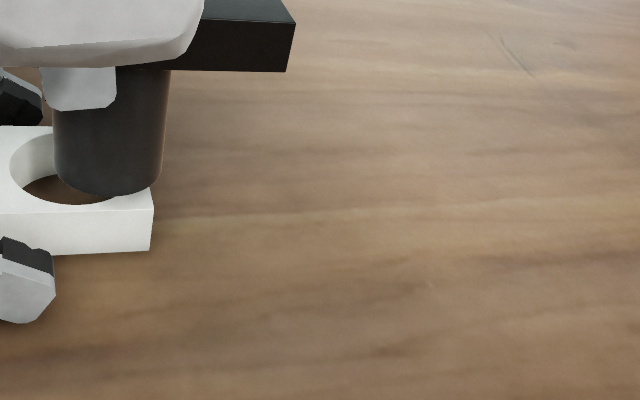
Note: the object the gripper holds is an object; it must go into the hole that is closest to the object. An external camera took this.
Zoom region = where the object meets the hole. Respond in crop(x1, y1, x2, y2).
crop(0, 0, 290, 290)
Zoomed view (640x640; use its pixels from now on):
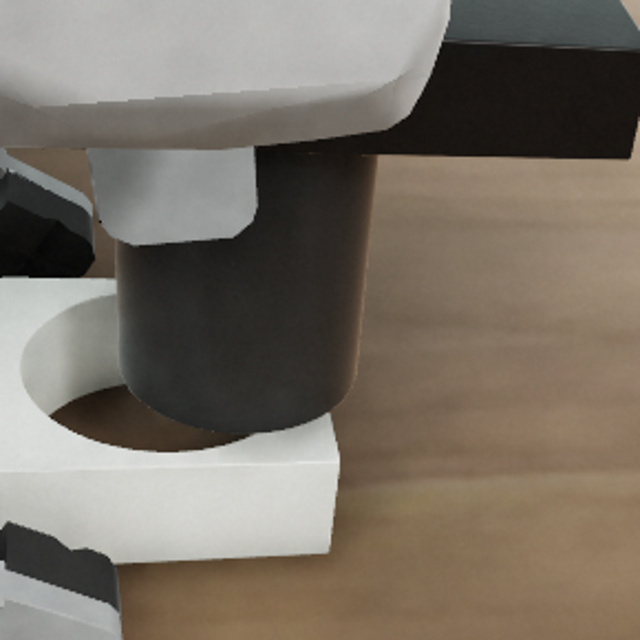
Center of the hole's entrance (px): [164, 366]
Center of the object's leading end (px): [240, 362]
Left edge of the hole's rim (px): [20, 357]
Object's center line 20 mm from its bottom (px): [244, 256]
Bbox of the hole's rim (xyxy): [19, 291, 299, 451]
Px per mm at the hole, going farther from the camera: 3.9
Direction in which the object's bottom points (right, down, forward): [-0.22, 0.76, 0.61]
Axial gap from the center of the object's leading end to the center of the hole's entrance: 1.4 mm
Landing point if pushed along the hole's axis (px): [239, 369]

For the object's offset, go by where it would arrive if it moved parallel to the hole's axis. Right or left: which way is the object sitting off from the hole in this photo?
right

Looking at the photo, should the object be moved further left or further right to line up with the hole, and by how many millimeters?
Further left, 11.2 mm

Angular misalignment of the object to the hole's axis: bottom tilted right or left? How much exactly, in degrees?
Right, 1 deg
